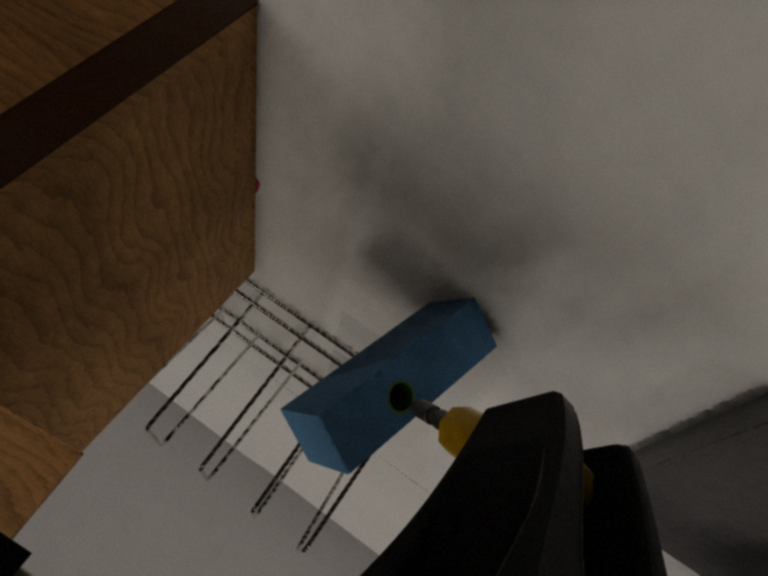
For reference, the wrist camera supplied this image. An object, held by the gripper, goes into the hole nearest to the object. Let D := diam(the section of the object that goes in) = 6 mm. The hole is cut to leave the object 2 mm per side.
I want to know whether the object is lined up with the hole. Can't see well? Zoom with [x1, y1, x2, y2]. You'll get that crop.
[310, 300, 500, 490]
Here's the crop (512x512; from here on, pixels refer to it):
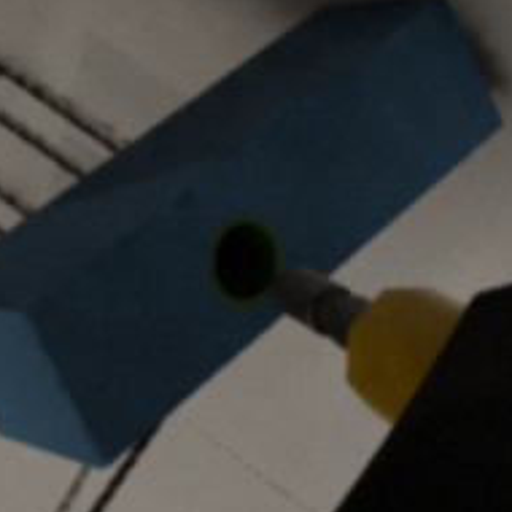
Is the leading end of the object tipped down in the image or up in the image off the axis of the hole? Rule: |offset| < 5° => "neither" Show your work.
Leading end at (280, 281)
30 mm back along its center line: (404, 351)
If it were straight, that would be at (454, 301)
The difference has a component of 54.6 px down in the image
At about 9.9 px/mm, that's 54.6 / 9.9 = 5.5 mm
Its back end leans asin(5.5 / 30) = 11° that way, so its leading end points up in the image
Answer: Up
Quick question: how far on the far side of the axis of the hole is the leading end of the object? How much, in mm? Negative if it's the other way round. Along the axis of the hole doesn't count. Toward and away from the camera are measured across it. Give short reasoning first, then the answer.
Leading end at (280, 281), hole at (245, 261)
Gap along the axis ≈ 15.9 mm
Pushed straight in, it lands at (205, 272)
Its miss has a component of 38.8 px toward the camera
Scale that way ≈ 6.24 px/mm
Offset = 38.8 / 6.24 = 6.2 mm
Answer: -6.2
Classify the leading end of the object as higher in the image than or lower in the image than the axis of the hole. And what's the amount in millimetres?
Lower, 2.0 mm
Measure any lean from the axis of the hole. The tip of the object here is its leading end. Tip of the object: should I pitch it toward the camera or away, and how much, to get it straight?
Toward, 11°
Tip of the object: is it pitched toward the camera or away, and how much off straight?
Away, 11°
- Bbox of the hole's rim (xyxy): [214, 223, 275, 300]
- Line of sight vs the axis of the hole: 36°
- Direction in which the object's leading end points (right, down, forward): [-0.38, -0.05, 0.93]
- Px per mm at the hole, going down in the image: 7.7
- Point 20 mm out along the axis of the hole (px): (342, 271)
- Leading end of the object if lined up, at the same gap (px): (321, 269)
